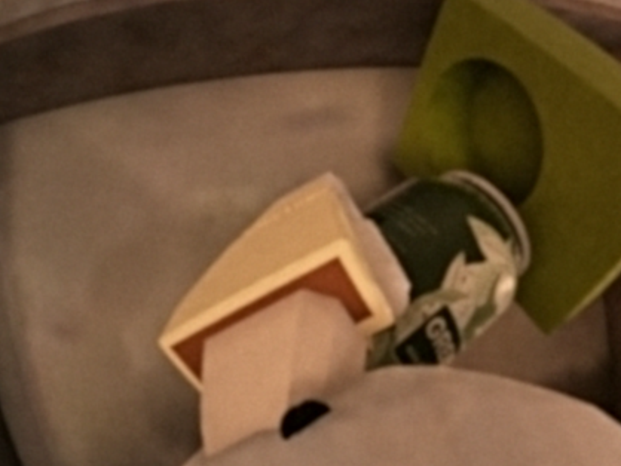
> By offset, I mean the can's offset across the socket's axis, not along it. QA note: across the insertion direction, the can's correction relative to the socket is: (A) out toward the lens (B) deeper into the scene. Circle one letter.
A
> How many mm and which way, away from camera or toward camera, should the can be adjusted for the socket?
7.8 mm toward the camera.
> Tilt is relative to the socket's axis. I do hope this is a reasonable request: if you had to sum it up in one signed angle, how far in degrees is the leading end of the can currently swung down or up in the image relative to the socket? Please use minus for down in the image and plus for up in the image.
+13°
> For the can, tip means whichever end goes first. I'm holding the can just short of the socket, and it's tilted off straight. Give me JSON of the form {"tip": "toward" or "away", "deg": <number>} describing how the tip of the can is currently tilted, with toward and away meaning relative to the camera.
{"tip": "toward", "deg": 6}
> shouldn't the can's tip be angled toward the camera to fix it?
no
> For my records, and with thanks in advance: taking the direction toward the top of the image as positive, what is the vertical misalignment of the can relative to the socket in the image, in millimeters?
-36.5 mm
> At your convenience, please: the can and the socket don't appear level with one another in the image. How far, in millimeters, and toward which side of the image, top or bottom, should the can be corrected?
Toward the top, 36.5 mm
